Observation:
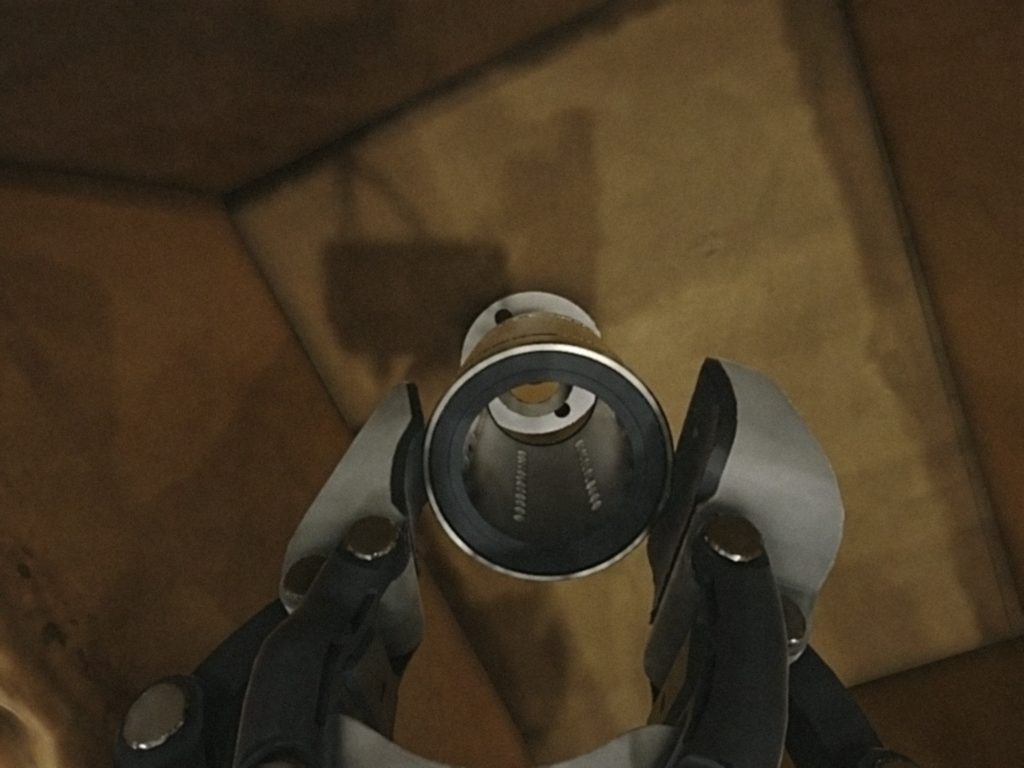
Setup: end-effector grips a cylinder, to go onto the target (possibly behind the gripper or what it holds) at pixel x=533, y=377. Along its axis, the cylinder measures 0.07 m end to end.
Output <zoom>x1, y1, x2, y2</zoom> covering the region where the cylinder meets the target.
<zoom>380, 260, 670, 550</zoom>
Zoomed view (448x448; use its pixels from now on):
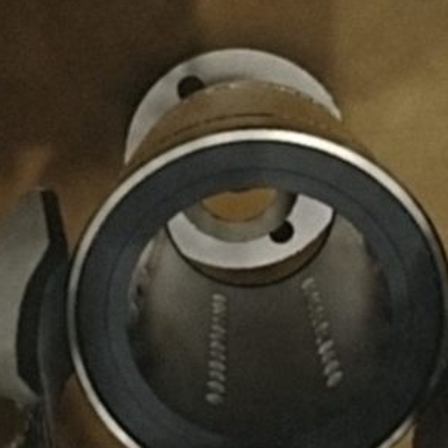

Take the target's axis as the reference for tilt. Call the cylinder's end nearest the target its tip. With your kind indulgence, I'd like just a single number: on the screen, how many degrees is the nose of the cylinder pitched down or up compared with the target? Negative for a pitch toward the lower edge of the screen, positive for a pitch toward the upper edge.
-3°

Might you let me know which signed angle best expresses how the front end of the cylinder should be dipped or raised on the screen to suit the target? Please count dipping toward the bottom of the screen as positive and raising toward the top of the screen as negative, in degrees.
-3°

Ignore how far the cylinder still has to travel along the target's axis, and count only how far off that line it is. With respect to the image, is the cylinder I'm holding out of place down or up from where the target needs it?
down
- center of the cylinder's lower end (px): (248, 202)
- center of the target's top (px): (236, 181)
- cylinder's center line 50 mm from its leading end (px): (254, 274)
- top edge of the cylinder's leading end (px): (249, 79)
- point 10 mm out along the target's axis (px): (236, 193)
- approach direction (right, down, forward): [0.04, -0.25, 0.97]
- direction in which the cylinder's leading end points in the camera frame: [0.03, -0.21, 0.98]

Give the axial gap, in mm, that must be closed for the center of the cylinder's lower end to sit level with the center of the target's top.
Unclear when looking along the axis: roughly 0 to 17 mm. A look from the side would help.
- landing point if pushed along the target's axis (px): (247, 189)
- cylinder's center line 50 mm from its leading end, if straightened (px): (250, 289)
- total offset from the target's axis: 3.1 mm
